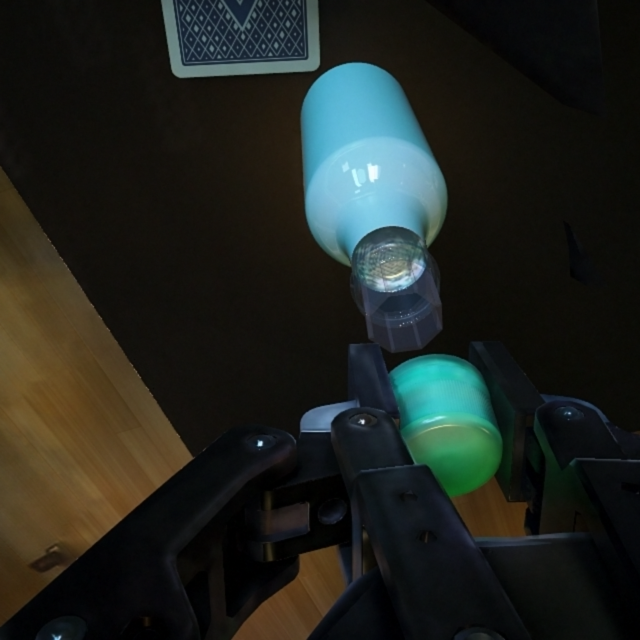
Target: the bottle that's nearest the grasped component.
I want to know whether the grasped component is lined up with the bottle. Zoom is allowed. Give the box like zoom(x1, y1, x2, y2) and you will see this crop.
zoom(320, 230, 560, 470)
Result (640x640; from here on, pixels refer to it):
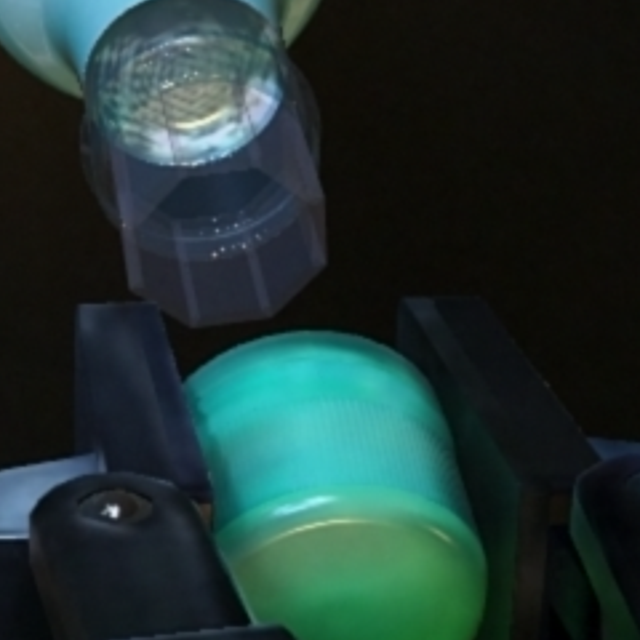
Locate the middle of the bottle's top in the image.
[225, 244]
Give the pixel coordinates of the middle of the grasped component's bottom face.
[296, 445]
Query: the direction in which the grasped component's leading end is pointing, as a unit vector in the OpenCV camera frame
[-0.03, -0.57, 0.82]
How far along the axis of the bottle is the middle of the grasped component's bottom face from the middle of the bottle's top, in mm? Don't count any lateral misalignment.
24.1 mm
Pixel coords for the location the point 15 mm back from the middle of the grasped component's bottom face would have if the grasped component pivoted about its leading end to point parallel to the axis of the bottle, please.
[328, 568]
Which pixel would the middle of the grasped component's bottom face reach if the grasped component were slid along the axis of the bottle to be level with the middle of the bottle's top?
[254, 281]
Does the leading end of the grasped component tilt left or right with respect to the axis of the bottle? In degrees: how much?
1° right
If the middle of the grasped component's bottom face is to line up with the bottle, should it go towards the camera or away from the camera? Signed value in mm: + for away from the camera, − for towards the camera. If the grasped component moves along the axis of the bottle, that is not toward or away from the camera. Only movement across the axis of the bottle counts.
-5.2
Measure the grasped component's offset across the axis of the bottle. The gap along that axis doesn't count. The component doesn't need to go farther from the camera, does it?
No, it doesn't.
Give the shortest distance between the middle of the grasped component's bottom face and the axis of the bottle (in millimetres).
5.5
